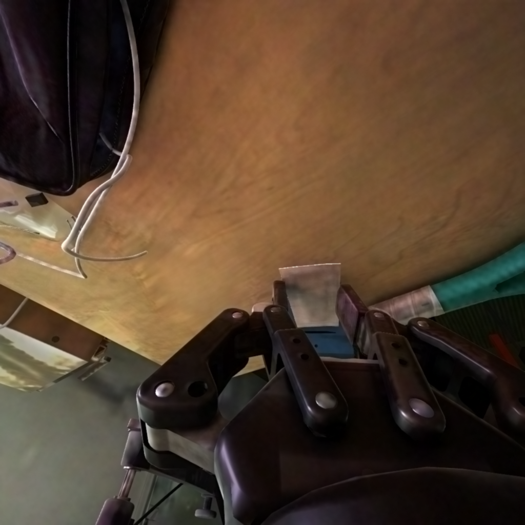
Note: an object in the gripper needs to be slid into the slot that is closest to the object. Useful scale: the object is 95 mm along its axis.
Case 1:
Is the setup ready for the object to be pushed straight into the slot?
No. Swing the object's tail end 5 degrees right and 14 degrees away from the camera, pivoting on its leading end. Shift the object 0.002 m left and 0.003 m away from the camera. Then guide it straight in.
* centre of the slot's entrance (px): (315, 332)
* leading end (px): (317, 326)
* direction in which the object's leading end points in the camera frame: [0.23, 0.57, 0.79]
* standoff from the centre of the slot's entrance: 0.013 m
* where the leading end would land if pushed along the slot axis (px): (316, 334)
